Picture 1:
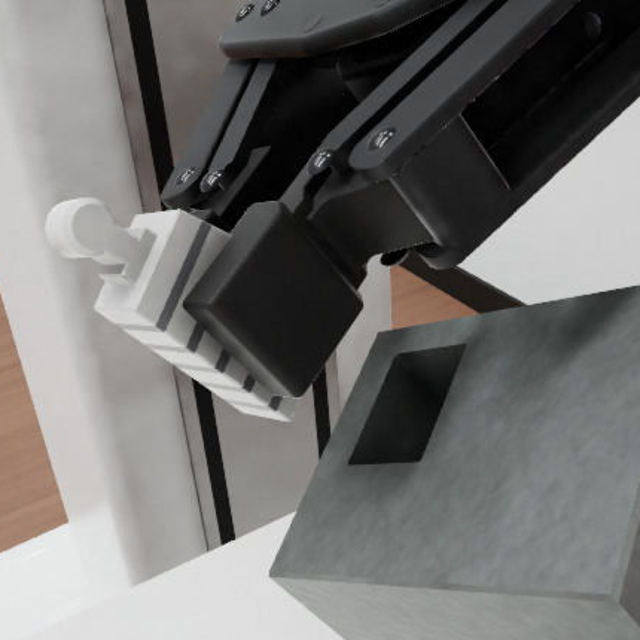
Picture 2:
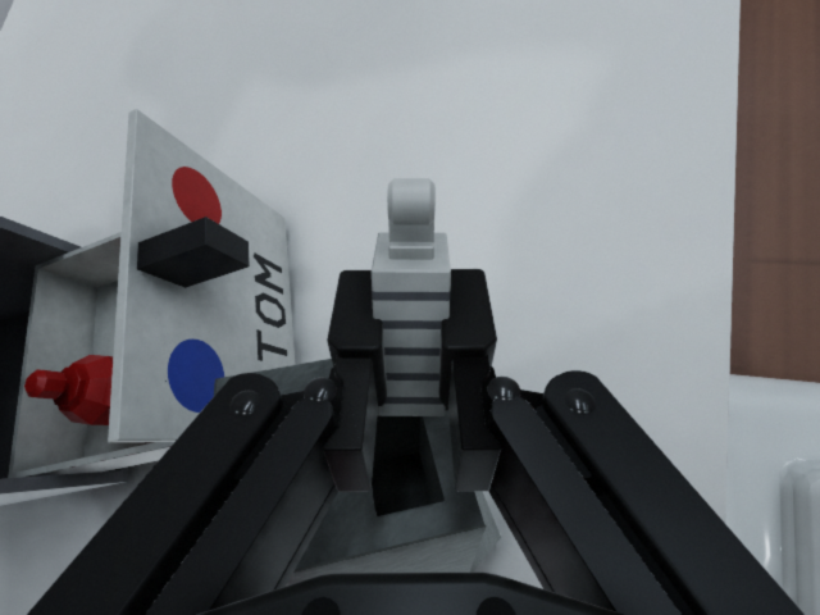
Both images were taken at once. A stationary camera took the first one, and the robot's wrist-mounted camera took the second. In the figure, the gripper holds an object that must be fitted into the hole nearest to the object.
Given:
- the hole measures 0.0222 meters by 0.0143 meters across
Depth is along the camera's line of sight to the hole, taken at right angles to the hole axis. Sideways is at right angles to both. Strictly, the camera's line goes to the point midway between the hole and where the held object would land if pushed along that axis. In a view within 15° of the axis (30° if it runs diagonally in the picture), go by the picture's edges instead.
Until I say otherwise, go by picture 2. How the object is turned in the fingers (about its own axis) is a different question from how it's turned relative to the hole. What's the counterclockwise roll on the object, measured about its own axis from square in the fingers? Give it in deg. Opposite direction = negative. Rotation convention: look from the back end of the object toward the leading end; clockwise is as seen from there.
-1
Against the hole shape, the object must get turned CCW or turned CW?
CCW
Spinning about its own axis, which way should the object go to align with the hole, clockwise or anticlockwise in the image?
It should go anticlockwise.
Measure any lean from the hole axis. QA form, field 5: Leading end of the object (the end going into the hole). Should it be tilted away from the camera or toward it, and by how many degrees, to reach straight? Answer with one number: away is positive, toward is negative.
14°
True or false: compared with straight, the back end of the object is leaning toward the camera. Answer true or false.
false
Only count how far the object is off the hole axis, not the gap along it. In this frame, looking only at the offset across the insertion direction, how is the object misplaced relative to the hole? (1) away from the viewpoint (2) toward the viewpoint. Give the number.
1
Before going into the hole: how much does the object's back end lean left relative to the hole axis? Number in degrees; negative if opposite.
-1
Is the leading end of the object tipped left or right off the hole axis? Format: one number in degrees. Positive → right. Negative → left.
-1
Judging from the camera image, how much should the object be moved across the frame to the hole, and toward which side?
2.9 mm toward the left
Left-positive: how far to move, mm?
2.9 mm
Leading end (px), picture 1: x=293, y=354
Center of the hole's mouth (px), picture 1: x=407, y=404
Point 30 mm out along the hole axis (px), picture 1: x=288, y=272
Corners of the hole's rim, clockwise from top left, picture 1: x=395, y=354, x=467, y=342, x=420, y=461, x=346, y=465
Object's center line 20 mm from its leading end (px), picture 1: x=183, y=289
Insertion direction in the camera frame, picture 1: [0.62, 0.61, 0.50]
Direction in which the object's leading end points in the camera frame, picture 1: [0.73, 0.40, 0.55]
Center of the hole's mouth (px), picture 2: x=400, y=457
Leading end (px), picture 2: x=411, y=379
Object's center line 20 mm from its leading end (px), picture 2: x=411, y=291
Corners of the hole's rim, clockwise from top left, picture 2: x=360, y=419, x=420, y=407, x=444, y=501, x=376, y=516
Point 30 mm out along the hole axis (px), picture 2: x=396, y=380
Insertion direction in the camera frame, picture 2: [0.01, 0.68, 0.74]
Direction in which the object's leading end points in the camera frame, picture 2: [0.00, 0.83, 0.55]
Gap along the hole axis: 20.4 mm
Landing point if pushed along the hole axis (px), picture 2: x=412, y=429
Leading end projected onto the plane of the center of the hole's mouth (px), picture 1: x=373, y=437
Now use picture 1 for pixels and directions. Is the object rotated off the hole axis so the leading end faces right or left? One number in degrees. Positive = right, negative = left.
+13
